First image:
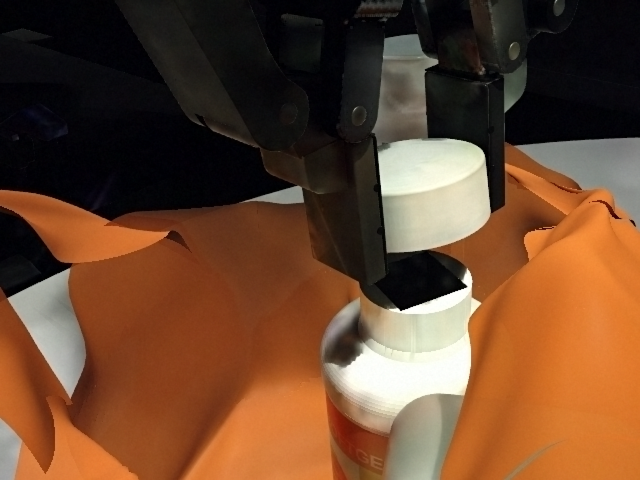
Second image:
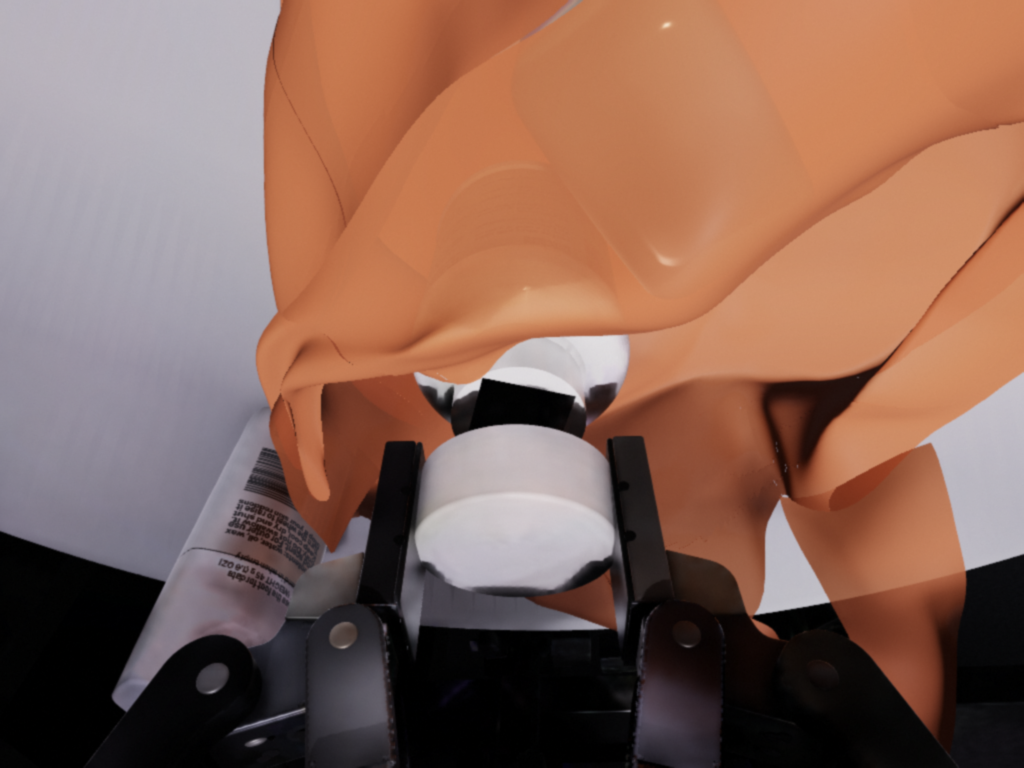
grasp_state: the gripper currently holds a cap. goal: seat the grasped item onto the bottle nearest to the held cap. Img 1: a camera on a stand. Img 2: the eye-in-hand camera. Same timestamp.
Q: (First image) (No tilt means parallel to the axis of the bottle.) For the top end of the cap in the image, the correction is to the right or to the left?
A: right
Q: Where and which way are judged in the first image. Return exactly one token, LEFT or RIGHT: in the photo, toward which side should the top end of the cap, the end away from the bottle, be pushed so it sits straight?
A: RIGHT
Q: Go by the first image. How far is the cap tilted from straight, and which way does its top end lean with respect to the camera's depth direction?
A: 7 degrees, top end away from the camera
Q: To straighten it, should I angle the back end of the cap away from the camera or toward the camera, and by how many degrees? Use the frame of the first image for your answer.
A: Toward the camera, 7 degrees
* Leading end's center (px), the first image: (414, 218)
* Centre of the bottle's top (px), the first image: (415, 279)
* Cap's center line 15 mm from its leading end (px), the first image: (406, 164)
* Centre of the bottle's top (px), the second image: (518, 421)
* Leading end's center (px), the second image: (517, 484)
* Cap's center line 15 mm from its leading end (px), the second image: (516, 551)
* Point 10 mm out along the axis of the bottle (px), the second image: (517, 452)
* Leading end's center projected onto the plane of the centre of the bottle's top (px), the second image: (518, 422)
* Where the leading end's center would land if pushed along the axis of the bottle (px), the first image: (414, 279)
